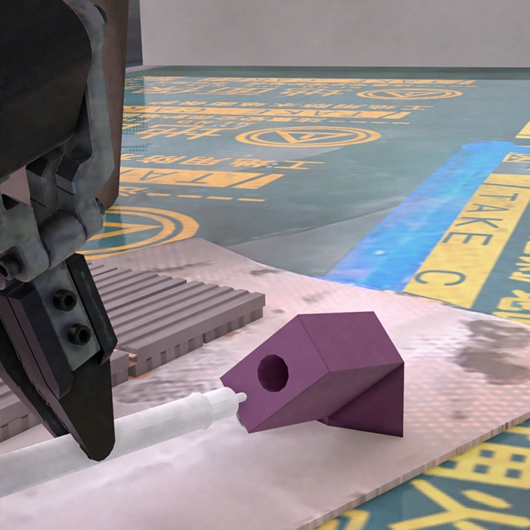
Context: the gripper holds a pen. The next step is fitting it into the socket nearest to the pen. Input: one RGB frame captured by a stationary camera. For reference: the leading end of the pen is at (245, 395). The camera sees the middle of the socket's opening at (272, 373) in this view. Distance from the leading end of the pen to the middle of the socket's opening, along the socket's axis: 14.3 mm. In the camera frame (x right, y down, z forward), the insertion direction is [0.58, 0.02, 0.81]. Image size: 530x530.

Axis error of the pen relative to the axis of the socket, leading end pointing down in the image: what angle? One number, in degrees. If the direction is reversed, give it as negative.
-7
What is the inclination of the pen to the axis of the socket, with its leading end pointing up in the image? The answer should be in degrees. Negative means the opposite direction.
7
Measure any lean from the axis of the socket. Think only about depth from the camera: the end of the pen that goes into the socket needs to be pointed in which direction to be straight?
Away from the camera
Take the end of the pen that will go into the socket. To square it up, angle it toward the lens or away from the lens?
Away from the lens
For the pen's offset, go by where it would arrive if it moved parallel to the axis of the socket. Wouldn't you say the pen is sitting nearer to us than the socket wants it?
No
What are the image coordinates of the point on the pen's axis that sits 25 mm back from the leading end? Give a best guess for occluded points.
(190, 414)
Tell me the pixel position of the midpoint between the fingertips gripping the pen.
(93, 453)
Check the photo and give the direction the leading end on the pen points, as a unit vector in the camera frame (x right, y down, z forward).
[0.65, -0.12, 0.75]
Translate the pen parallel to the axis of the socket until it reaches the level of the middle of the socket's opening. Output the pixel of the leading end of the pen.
(271, 392)
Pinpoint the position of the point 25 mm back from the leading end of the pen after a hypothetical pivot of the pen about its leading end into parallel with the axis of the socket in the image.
(195, 403)
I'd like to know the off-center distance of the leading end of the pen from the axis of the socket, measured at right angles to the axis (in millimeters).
6
